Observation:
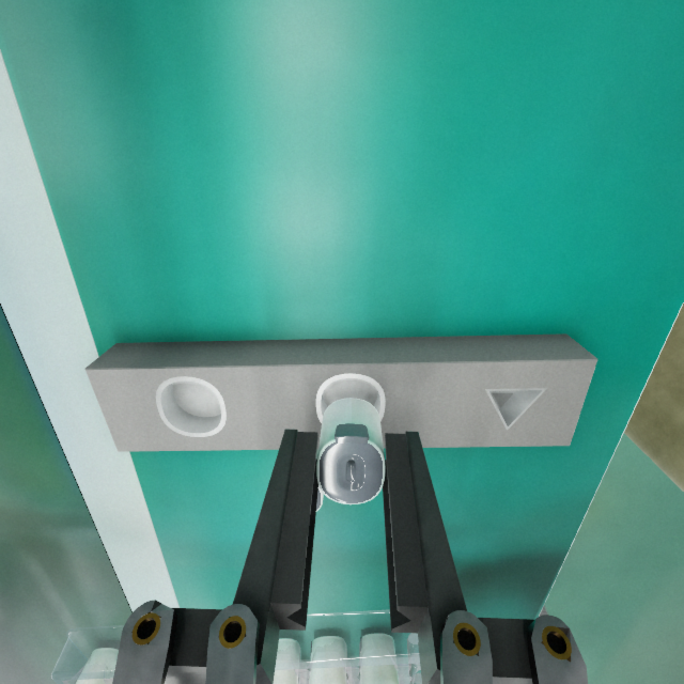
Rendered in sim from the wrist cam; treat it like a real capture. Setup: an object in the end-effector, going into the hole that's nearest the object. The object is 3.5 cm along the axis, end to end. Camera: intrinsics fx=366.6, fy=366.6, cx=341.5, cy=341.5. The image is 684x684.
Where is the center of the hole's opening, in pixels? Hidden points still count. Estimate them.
[350, 405]

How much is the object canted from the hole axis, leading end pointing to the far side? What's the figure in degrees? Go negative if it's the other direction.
12

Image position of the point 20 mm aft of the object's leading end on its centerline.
[351, 450]

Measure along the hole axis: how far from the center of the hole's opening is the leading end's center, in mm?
10.3 mm

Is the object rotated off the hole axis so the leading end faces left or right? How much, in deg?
1 degree right

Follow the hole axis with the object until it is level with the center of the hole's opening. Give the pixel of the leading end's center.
[350, 413]

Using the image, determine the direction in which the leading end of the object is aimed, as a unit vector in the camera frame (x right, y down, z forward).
[0.03, -0.25, 0.97]

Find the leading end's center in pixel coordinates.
[351, 427]

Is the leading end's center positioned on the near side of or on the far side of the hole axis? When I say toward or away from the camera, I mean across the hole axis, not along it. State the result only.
Far side

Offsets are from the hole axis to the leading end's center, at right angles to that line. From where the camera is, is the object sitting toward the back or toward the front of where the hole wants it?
back
